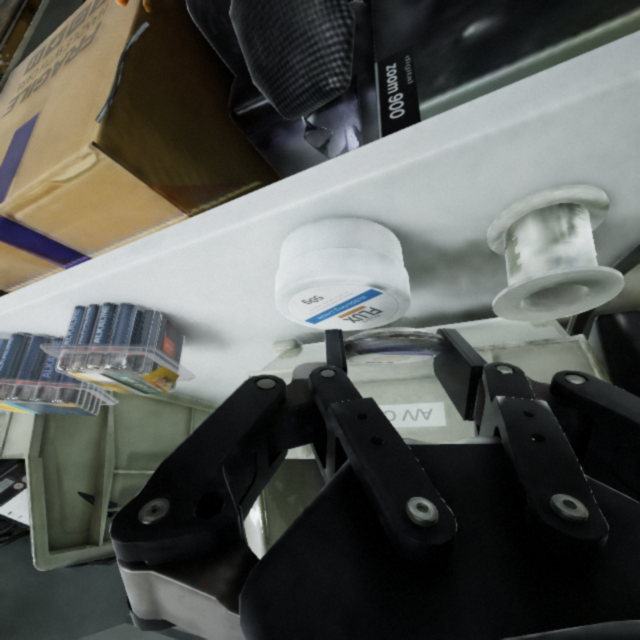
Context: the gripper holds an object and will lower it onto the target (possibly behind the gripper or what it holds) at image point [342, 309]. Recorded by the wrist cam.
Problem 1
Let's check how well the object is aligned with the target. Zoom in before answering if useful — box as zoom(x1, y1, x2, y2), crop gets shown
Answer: zoom(190, 110, 570, 490)
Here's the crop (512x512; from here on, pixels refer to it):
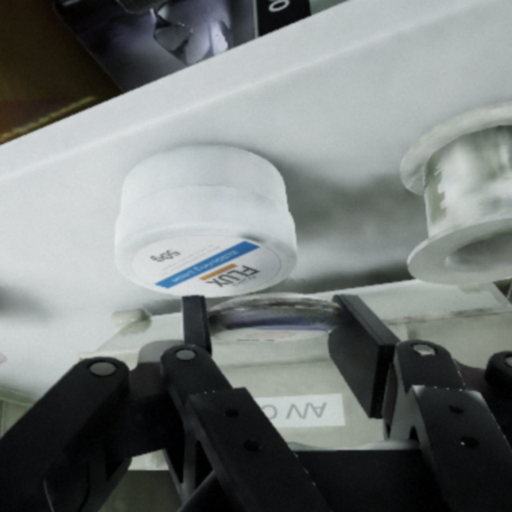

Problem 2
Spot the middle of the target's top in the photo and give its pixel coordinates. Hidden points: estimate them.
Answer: [206, 268]

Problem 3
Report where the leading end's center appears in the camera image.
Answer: [268, 301]

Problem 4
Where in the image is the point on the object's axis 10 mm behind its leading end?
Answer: [270, 333]

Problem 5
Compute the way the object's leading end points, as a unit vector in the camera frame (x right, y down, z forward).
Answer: [-0.02, -0.97, 0.25]

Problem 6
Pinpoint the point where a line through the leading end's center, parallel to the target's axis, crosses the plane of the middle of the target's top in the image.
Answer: [266, 269]

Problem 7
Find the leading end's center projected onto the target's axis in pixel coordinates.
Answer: [206, 301]

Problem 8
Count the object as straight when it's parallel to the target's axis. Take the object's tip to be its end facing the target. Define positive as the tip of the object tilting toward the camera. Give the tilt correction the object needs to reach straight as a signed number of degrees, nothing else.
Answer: -8.6

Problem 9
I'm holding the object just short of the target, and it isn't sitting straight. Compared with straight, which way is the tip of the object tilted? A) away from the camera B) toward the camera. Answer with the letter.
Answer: B

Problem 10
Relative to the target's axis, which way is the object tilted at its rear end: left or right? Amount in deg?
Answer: Right, 1.1°

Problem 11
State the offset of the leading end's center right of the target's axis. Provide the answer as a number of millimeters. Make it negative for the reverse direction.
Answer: 20

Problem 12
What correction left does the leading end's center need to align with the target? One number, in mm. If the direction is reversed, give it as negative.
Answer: 20
